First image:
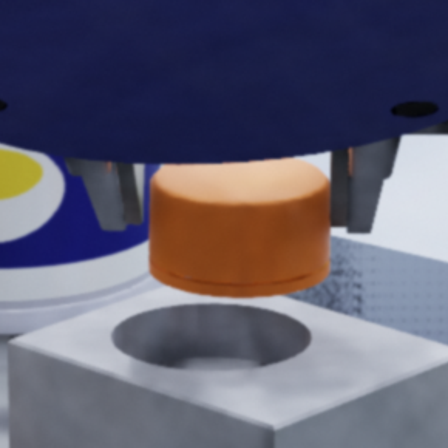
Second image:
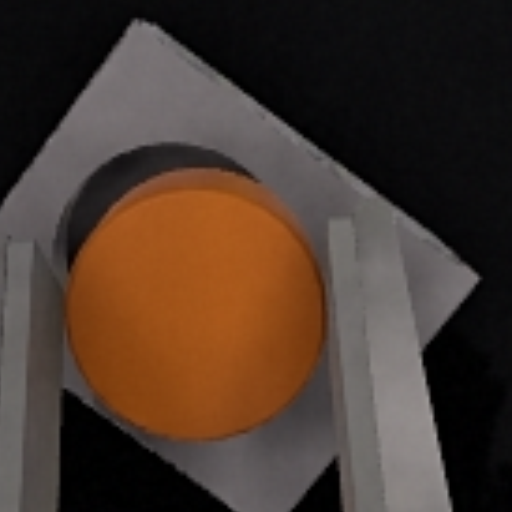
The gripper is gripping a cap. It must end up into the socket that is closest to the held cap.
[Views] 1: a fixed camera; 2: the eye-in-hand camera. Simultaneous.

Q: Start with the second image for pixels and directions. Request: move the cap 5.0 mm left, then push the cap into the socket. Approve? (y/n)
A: Yes. It's already straight, so go ahead.
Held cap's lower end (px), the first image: [239, 270]
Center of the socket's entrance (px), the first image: [211, 336]
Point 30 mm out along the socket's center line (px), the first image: [212, 177]
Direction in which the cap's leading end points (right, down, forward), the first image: [0.00, 0.94, 0.33]
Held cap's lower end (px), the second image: [201, 284]
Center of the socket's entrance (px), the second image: [171, 262]
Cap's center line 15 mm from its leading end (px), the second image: [196, 312]
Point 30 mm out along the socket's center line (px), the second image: [153, 314]
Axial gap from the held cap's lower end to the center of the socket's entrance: 12.8 mm
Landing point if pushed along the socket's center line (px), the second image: [204, 265]
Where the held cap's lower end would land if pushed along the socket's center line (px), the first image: [238, 338]
